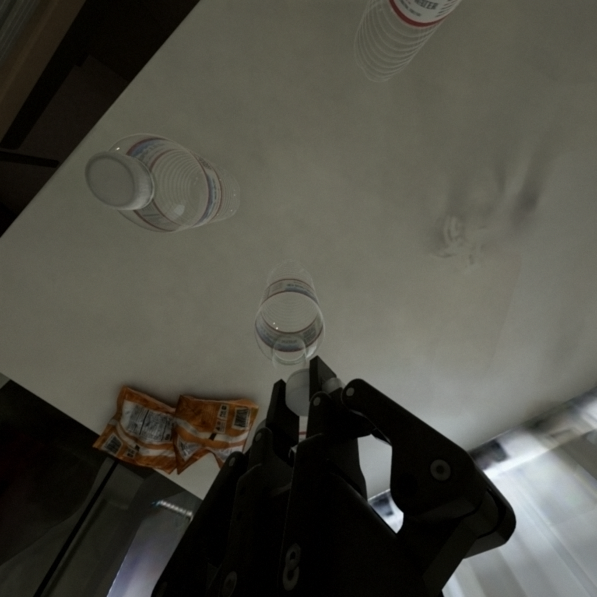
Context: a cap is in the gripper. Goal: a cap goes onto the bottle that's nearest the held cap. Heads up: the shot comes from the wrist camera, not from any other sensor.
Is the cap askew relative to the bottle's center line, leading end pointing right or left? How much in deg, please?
right, 2 degrees
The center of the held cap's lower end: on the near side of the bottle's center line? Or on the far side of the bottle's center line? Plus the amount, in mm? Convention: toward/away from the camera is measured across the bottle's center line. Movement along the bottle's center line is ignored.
far side, 12.2 mm
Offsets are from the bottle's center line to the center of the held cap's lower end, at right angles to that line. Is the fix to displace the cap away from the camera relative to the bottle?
No
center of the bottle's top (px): (289, 349)
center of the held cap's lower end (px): (306, 385)
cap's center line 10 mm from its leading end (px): (306, 396)
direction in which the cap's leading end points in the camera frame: [0.01, -0.39, 0.92]
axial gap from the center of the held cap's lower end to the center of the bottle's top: 25.6 mm
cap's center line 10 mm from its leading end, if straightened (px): (307, 395)
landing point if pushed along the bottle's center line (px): (304, 362)
